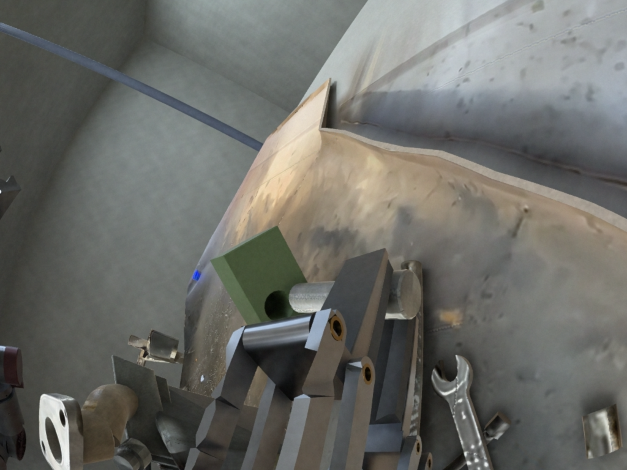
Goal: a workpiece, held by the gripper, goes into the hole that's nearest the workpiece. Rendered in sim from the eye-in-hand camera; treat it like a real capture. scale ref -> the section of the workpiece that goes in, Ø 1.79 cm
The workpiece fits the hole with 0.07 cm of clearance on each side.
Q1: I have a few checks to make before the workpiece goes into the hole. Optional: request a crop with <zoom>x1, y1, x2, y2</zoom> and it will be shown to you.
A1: <zoom>230, 240, 330, 340</zoom>
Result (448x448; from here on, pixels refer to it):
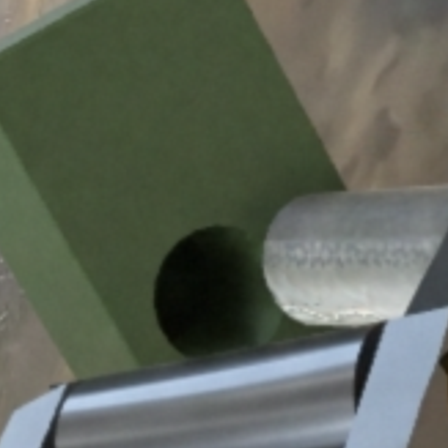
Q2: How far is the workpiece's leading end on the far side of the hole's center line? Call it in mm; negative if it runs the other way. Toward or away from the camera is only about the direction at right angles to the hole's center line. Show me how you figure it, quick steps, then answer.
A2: Leading end at (310, 259), hole at (220, 296)
Gap along the axis ≈ 3.7 mm
Pushed straight in, it lands at (298, 258)
Its miss has a component of 72.2 px away from the camera
Scale that way ≈ 6.71 px/mm
Offset = 72.2 / 6.71 = 10.8 mm
So: 10.8
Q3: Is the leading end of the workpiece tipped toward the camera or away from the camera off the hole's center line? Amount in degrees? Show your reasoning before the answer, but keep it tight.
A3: If it were straight, the workpiece would be seen about 26° from end-on
It's seen about 42° from end-on
Its tail end leans 42 - 26 = 16° away from the camera, so its leading end points toward the camera
So: 16 deg toward
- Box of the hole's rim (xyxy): [154, 225, 284, 366]
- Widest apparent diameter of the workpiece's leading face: 131 px
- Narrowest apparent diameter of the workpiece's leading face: 98 px
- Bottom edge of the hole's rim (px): (211, 366)
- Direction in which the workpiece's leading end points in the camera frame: [-0.71, 0.15, 0.69]
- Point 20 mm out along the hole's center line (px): (284, 307)
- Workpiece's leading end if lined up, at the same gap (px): (231, 298)
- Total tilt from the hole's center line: 16 deg
